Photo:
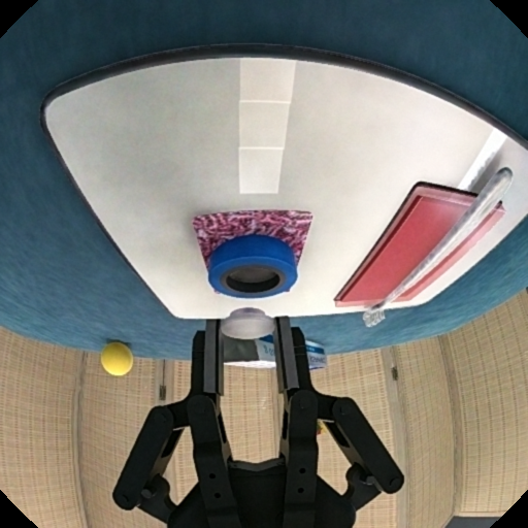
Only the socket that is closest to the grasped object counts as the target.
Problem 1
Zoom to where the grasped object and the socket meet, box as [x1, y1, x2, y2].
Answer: [190, 240, 300, 350]
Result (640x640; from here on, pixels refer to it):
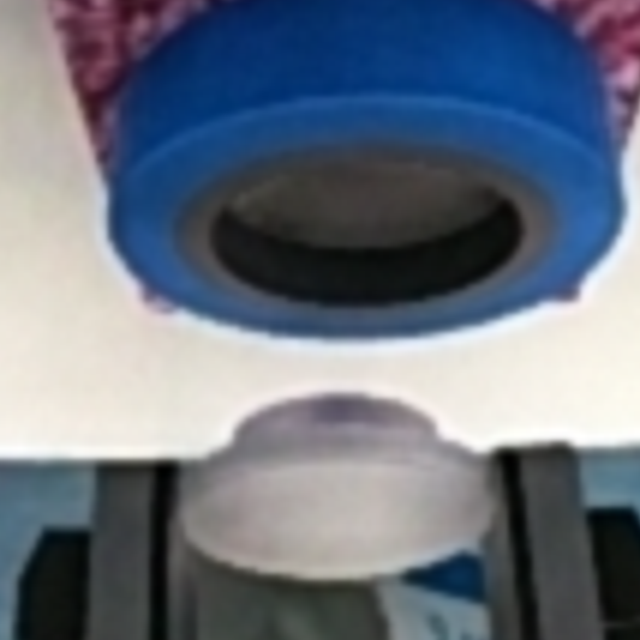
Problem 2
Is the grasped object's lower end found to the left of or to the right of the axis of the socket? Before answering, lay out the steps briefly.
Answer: Leading end at (334, 440), socket at (367, 242)
Gap along the axis ≈ 18.8 mm
Pushed straight in, it lands at (330, 257)
Its miss has a component of 36.9 px to the left
Scale that way ≈ 10.3 px/mm
Offset = 36.9 / 10.3 = 3.6 mm
=> left
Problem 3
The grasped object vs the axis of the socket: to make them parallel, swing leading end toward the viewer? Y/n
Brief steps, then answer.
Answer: If it were straight, the grasped object would be seen about 71° from end-on
It's seen about 65° from end-on
Its back end leans 71 - 65 = 6° toward the viewer, so its leading end points away from the viewer
=> yes
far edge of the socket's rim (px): (367, 307)
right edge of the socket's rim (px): (523, 237)
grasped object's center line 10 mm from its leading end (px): (339, 542)
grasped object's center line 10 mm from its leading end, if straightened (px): (338, 545)
